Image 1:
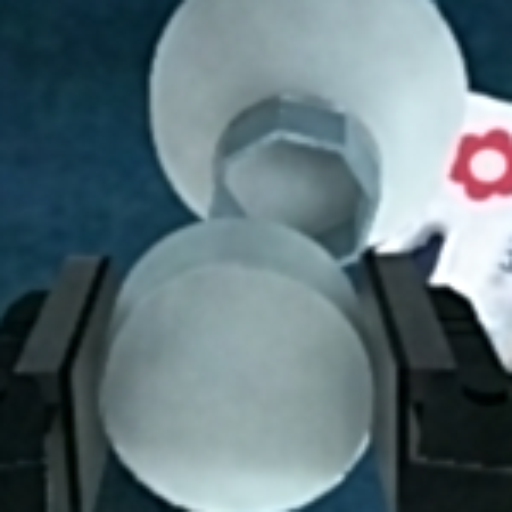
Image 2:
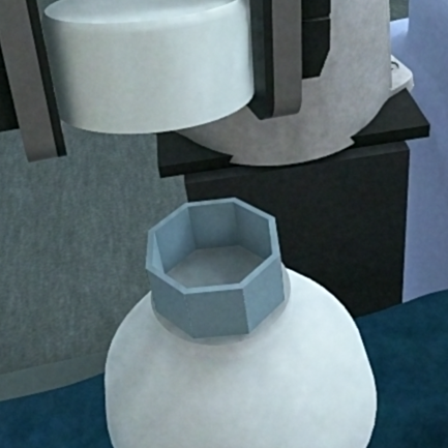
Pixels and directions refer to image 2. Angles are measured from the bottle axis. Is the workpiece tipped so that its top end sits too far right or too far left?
right

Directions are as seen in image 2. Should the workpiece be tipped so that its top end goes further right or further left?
left

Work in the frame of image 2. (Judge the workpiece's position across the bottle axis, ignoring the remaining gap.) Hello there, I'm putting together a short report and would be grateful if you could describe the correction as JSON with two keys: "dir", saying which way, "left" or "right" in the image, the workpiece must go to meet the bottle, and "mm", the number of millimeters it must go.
{"dir": "right", "mm": 5.5}

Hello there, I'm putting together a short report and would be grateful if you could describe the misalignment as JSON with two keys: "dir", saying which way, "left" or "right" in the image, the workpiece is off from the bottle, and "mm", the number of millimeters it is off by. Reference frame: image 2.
{"dir": "left", "mm": 5.5}

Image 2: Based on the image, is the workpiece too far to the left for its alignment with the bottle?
Yes

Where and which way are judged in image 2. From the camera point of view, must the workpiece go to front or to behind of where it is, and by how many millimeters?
To behind, 0.8 mm

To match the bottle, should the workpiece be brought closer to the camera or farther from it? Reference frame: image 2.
Farther

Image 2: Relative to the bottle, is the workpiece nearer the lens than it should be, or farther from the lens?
Nearer

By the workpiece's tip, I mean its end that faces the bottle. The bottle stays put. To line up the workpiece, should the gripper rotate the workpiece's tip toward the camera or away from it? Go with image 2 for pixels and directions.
Rotate the tip 11° away from the camera.

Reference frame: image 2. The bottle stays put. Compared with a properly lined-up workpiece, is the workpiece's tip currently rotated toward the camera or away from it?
The tip is rotated 11° toward the camera.
